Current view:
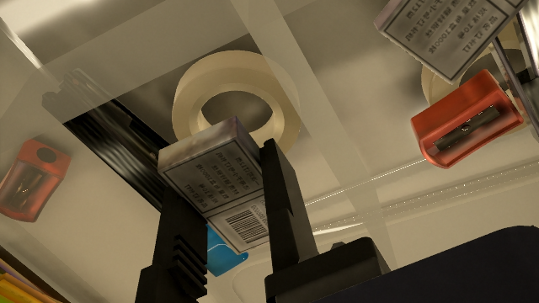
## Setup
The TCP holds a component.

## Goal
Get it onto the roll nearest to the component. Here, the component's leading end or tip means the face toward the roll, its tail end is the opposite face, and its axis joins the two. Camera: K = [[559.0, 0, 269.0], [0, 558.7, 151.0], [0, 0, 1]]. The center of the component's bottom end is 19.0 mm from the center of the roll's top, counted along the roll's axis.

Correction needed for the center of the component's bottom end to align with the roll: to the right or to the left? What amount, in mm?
0.3 mm left

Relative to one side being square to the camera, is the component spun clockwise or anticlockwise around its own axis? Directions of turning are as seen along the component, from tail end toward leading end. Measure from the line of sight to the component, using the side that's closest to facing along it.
anticlockwise

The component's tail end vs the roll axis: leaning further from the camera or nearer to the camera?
further

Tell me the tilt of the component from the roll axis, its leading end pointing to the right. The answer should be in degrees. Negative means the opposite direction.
-3.6

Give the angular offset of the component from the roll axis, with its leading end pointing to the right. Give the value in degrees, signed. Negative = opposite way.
-3.6

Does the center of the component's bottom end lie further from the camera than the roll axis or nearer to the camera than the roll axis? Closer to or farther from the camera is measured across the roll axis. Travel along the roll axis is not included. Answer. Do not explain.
further

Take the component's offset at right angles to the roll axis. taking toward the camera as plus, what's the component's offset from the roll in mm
-10.2 mm
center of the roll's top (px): [236, 124]
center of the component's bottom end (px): [235, 180]
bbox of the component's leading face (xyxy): [158, 114, 303, 233]
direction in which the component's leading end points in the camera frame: [-0.09, -0.68, 0.73]
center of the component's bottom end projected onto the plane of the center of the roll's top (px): [236, 146]
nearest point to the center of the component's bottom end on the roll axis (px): [235, 157]
